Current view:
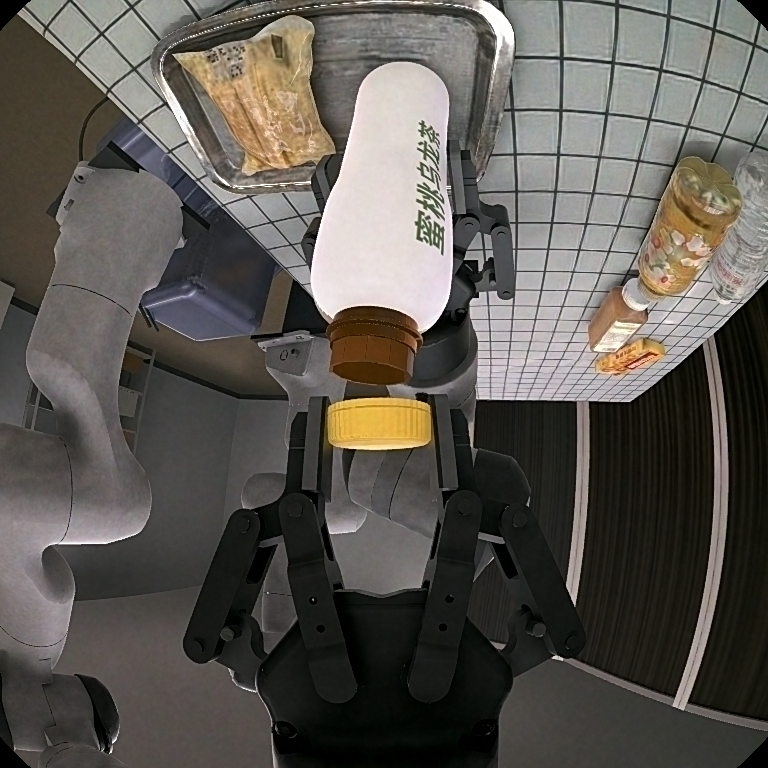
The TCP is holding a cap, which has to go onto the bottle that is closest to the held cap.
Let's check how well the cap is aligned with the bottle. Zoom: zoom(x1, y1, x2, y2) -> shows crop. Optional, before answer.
zoom(240, 270, 460, 490)
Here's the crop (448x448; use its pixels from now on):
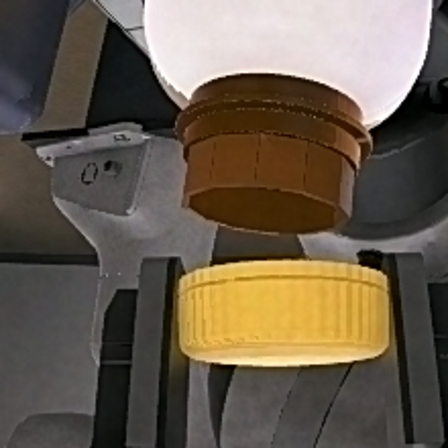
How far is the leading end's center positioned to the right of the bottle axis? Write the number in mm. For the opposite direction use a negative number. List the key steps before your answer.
Leading end at (283, 283), bottle at (264, 212)
Gap along the axis ≈ 14.7 mm
Pushed straight on, it lands at (291, 209)
Its miss has a component of 25.8 px right
Scale that way ≈ 5.1 px/mm
Offset = 25.8 / 5.1 = 5.1 mm
Answer: 5.1
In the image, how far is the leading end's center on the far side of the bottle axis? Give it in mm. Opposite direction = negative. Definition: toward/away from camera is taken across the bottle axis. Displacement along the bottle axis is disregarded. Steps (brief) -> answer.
Leading end at (283, 283), bottle at (264, 212)
Gap along the axis ≈ 14.7 mm
Pushed straight on, it lands at (291, 209)
Its miss has a component of 5.8 px to the near side
Scale that way ≈ 1.43 px/mm
Offset = 5.8 / 1.43 = 4.1 mm
Answer: -4.1
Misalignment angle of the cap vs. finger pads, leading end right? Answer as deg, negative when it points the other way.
0
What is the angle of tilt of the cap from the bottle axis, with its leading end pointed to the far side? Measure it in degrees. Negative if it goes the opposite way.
1
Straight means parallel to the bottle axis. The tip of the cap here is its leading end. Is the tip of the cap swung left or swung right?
It's swung left.
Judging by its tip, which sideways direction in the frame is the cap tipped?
Left
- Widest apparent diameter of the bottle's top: 169 px
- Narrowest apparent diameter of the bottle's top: 47 px
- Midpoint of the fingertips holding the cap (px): (283, 300)
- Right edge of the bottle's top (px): (349, 221)
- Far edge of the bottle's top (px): (263, 233)
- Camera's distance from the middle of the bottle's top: 14.6 cm
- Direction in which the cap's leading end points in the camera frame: [-0.02, -0.96, 0.27]
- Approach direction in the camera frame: [0.10, -0.96, 0.25]
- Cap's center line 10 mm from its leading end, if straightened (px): (278, 336)
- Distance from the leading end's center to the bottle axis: 6.5 mm
